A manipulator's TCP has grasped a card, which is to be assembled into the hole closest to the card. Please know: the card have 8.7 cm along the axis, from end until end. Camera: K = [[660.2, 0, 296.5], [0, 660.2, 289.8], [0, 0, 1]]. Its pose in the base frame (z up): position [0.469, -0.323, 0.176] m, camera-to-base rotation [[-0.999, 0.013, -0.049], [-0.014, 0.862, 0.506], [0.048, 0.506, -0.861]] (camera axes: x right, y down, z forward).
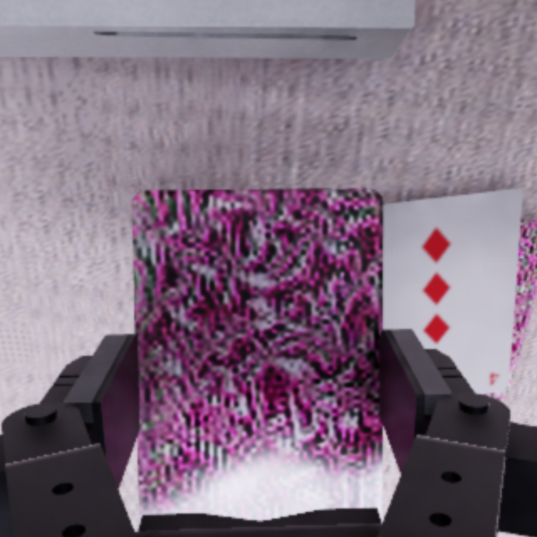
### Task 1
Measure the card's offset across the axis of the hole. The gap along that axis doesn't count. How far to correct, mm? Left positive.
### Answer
6 mm

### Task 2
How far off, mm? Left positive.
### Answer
-6 mm

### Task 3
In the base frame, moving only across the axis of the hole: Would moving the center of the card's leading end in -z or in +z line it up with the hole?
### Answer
-z

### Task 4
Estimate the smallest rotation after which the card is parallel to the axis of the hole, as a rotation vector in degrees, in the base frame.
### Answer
[0, 0, 0]

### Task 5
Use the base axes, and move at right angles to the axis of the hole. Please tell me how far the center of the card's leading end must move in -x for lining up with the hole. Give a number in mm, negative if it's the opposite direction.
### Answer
-7

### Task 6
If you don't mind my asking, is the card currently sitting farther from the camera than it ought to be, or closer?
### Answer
closer

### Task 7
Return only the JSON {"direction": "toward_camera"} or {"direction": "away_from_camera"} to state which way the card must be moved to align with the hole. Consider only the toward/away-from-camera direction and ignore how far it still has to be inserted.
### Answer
{"direction": "away_from_camera"}

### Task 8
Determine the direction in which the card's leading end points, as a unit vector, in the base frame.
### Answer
[0.00, -0.90, -0.44]
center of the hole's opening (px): [227, 35]
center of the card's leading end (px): [258, 189]
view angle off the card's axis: 85°
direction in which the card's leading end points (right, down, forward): [-0.01, -1.00, -0.07]
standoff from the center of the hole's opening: 35 mm
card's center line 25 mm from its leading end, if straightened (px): [260, 298]
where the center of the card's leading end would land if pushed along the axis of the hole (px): [256, 31]
